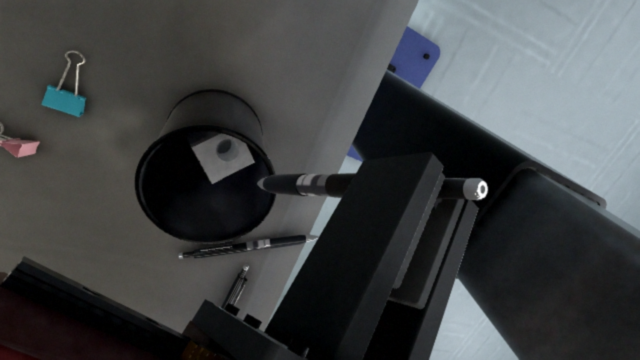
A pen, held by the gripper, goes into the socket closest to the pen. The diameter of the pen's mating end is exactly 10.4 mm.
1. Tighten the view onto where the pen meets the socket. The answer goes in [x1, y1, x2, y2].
[150, 100, 280, 230]
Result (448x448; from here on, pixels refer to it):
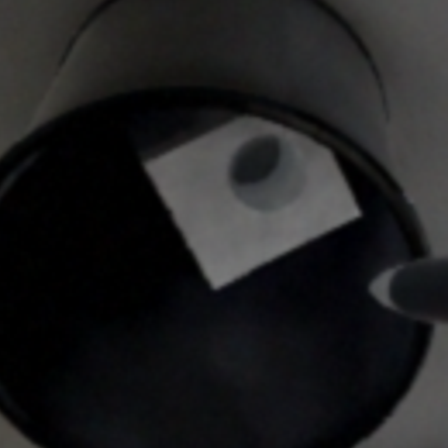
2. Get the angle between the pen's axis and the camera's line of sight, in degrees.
25
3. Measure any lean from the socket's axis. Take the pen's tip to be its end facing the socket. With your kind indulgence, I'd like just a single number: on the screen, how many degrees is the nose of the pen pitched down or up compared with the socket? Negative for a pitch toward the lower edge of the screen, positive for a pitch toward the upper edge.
-13°
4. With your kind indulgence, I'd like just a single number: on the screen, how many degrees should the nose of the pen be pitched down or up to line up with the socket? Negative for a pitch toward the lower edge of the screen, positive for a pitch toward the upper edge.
+13°
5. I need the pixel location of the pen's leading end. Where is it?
(375, 288)
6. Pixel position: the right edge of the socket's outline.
(307, 170)
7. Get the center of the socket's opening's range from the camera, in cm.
26.8 cm
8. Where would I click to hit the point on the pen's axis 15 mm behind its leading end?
(414, 289)
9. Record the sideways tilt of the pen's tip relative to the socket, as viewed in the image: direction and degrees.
Left, 11°
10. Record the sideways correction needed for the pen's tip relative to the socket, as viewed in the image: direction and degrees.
Right, 11°
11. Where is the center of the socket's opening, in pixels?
(268, 173)
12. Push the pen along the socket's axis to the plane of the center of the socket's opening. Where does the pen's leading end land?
(311, 221)
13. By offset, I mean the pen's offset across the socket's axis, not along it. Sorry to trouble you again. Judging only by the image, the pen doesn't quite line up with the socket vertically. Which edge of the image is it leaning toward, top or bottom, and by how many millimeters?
Bottom, 10.9 mm
